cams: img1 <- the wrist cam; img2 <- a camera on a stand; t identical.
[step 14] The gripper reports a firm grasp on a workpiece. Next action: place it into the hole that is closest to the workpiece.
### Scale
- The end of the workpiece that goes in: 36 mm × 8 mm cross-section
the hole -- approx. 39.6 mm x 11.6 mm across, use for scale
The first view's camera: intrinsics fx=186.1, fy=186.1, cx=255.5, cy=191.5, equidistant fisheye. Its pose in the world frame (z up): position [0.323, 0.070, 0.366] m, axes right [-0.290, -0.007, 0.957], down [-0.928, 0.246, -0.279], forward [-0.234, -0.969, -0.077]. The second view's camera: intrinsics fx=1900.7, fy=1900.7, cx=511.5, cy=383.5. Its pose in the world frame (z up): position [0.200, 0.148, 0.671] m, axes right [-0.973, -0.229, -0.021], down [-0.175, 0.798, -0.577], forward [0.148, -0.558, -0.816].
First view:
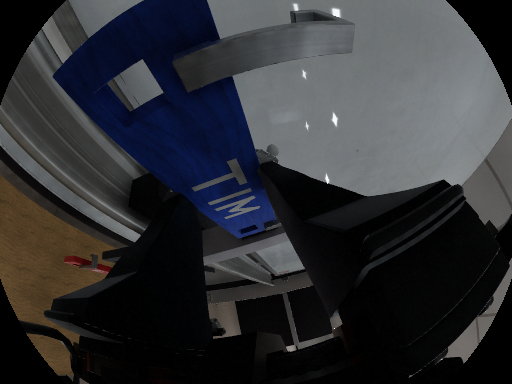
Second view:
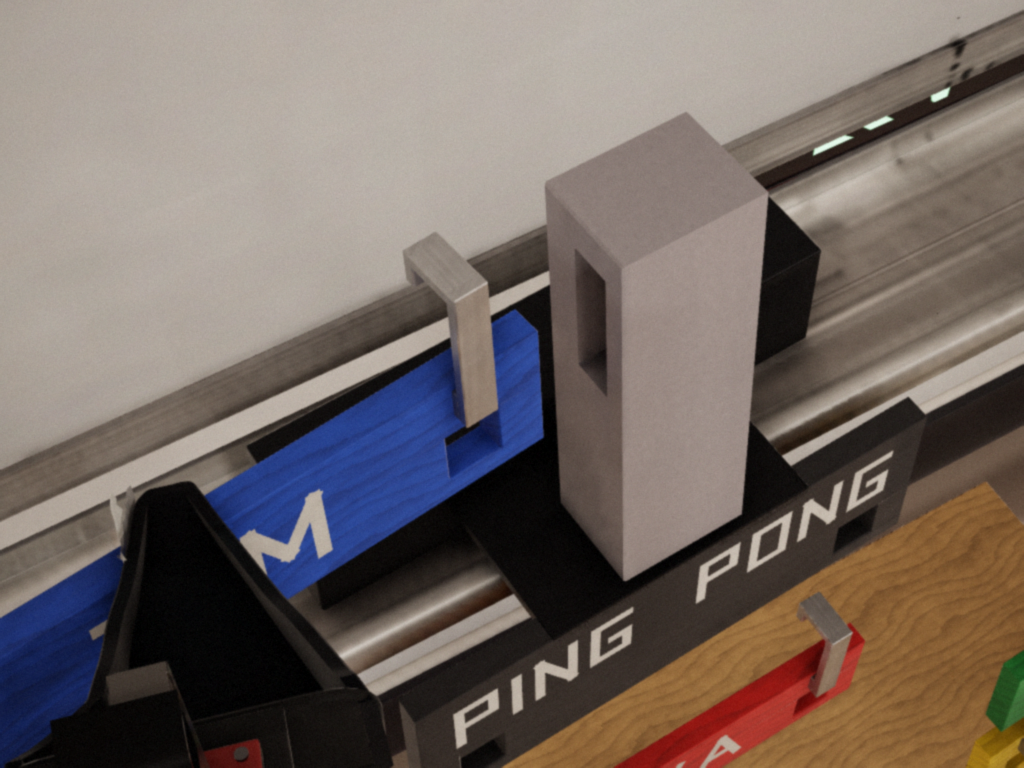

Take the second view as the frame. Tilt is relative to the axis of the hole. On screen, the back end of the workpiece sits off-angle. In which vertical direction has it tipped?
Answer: Down
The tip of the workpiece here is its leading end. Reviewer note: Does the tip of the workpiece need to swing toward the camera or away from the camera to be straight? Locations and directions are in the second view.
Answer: The tip needs to swing 3.1° toward the camera.
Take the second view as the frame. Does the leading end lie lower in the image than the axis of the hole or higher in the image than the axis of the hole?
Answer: Lower
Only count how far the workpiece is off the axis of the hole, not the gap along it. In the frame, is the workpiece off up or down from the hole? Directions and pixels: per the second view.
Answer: down
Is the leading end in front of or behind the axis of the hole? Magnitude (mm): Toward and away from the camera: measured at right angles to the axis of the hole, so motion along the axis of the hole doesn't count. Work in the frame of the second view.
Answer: 5.2 mm in front
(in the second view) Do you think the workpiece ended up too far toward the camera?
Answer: Yes
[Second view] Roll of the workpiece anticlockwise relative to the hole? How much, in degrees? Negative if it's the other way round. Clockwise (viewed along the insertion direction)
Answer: +0.4
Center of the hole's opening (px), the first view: (256,229)
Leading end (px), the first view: (256,228)
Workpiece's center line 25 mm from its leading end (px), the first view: (250,220)
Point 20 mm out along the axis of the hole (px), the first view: (252,223)
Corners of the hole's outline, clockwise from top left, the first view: (236,230), (274,218), (277,228), (239,240)
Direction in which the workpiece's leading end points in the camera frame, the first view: [0.18, 0.41, 0.90]
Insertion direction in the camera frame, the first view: [0.21, 0.47, 0.86]
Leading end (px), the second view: (530,374)
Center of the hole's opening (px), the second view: (591,324)
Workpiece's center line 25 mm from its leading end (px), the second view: (433,434)
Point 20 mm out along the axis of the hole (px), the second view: (513,365)
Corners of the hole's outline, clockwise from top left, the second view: (574,247), (605,281), (607,397), (578,364)
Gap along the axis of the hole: 19.3 mm
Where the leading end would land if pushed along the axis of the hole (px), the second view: (606,334)
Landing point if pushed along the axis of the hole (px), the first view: (260,234)
